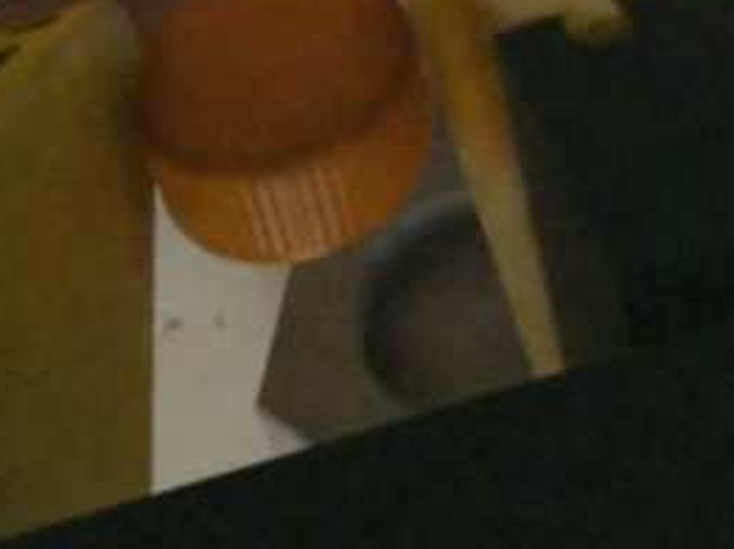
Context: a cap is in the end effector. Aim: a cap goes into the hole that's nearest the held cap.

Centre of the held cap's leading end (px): (297, 137)
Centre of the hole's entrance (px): (476, 291)
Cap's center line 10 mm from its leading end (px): (276, 70)
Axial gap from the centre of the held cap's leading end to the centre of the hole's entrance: 33.4 mm
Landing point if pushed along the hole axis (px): (361, 338)
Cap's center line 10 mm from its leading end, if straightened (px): (275, 67)
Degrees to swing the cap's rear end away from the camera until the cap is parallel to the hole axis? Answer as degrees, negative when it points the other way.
3
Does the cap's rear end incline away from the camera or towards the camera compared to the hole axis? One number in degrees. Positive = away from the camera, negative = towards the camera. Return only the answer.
-3
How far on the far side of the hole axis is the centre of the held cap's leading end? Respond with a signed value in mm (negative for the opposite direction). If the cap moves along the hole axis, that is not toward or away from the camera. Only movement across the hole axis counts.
-1.0
